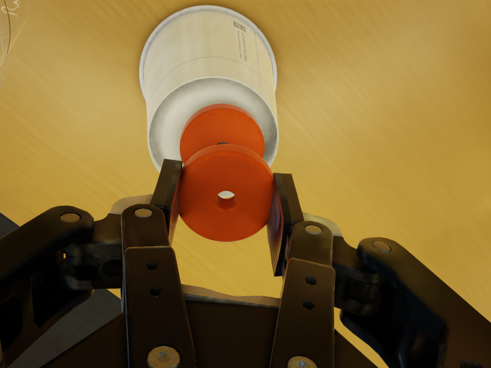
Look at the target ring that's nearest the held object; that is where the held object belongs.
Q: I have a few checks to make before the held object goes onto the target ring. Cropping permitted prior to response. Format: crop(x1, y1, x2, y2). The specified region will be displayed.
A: crop(110, 80, 310, 280)
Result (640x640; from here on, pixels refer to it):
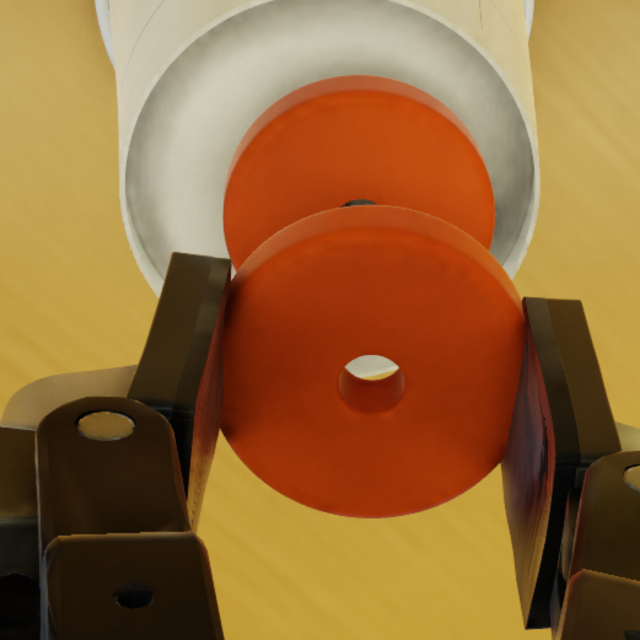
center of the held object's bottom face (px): (372, 346)
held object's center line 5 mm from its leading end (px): (371, 365)
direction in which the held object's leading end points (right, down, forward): [-0.03, -0.45, 0.89]
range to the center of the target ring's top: 21.5 cm
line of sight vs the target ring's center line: 23.5°
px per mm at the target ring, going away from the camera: 6.7
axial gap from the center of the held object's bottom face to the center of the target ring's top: 31.7 mm
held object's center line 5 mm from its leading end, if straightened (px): (374, 366)
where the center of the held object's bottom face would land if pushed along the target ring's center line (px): (360, 238)
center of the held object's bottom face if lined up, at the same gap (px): (372, 332)
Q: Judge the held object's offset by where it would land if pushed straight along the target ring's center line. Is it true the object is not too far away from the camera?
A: No
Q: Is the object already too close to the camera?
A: No
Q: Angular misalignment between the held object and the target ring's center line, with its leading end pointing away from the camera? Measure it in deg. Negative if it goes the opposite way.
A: +1.1
